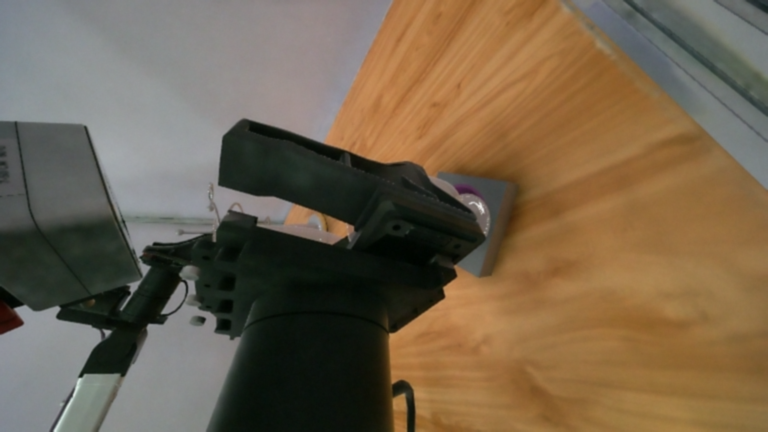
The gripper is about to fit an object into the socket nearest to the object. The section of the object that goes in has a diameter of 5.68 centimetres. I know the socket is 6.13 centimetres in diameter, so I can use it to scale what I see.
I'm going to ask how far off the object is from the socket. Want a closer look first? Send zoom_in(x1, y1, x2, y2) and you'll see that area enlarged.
zoom_in(390, 170, 530, 310)
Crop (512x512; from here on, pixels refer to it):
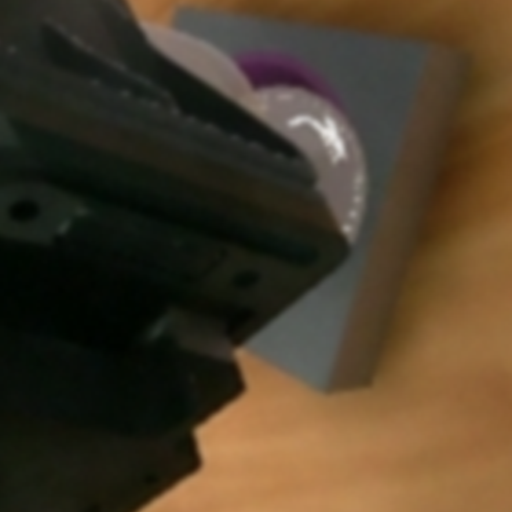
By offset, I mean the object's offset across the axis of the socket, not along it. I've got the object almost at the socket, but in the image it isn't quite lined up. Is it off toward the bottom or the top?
bottom
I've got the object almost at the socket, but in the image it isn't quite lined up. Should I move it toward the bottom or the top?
top
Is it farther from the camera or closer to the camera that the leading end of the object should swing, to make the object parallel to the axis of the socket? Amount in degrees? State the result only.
2 degrees farther
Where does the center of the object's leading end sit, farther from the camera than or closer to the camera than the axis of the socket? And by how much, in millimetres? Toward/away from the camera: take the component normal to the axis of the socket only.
12 mm closer
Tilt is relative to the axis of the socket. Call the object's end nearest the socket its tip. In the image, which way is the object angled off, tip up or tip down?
Tip down
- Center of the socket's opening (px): (244,168)
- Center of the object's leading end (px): (273,190)
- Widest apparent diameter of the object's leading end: 206 px
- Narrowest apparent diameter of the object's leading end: 173 px
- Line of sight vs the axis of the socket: 38 degrees
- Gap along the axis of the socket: 3 mm
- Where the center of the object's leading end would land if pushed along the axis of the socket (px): (280,191)
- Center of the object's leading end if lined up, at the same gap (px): (238,167)
